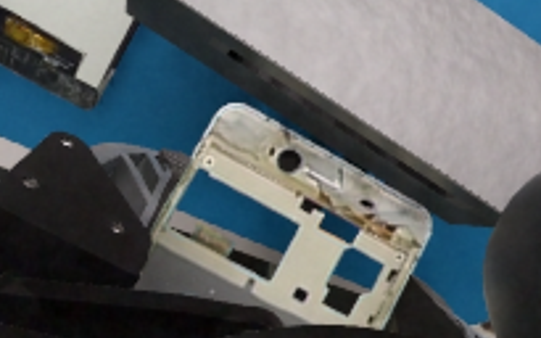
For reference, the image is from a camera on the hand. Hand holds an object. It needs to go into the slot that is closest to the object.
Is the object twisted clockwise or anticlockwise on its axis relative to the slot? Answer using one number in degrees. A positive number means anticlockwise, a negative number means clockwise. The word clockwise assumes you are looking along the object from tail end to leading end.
1

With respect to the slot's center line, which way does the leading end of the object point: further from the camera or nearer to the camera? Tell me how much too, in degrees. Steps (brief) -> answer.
If it were straight, the object would be seen about 77° from end-on
It's seen about 86° from end-on
Its tail end leans 86 - 77 = 9° further from the camera, so its leading end points nearer to the camera
Answer: nearer, 9 degrees
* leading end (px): [335, 155]
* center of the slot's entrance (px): [342, 126]
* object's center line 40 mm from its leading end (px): [269, 276]
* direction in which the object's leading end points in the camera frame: [0.49, -0.86, 0.16]
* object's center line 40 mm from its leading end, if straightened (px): [267, 277]
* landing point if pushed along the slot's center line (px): [342, 142]
